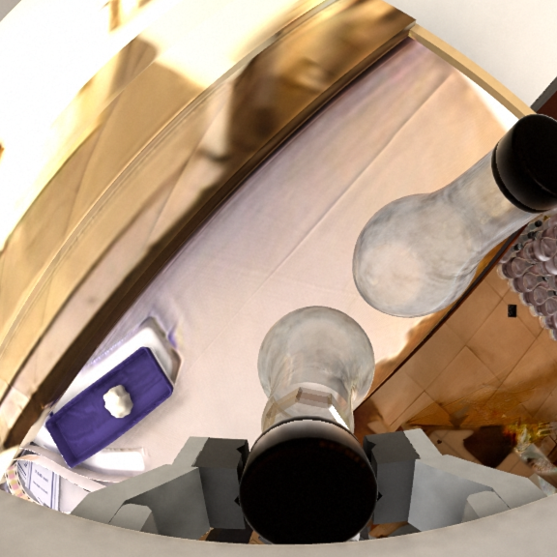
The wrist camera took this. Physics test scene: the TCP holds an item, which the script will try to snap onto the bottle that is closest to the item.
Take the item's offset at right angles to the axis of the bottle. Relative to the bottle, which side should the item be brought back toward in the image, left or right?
Left

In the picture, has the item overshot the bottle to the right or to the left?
It has overshot to the right.

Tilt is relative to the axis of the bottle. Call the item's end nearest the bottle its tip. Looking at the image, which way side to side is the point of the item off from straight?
Left

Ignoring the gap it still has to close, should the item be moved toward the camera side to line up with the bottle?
Yes

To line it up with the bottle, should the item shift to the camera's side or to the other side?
the camera's side
